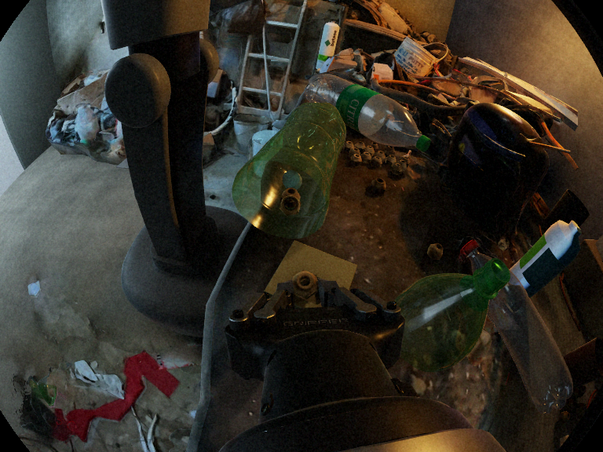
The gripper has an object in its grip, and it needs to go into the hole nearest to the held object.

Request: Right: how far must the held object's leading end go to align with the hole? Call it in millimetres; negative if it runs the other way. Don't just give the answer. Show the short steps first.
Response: Lower end at (304, 286), hole at (314, 289)
Gap along the axis ≈ 3.4 mm
Pushed straight in, it lands at (304, 288)
Its miss has a component of 10.6 px left
Scale that way ≈ 1.01 px/mm
Offset = 10.6 / 1.01 = 10.5 mm
Final answer: 10.5
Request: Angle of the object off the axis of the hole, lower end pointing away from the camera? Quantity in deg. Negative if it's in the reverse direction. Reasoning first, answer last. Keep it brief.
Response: Lower end at (304, 286)
10 mm back along its center line: (304, 283)
If it were straight, that would be at (305, 281)
The difference has a component of 2.1 px toward the camera
At about 0.92 px/mm, that's 2.1 / 0.92 = 2.3 mm
Its tail end leans asin(2.3 / 10) = 13° that way, so its lower end points away from the camera
Final answer: 13
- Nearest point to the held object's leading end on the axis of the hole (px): (315, 287)
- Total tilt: 13°
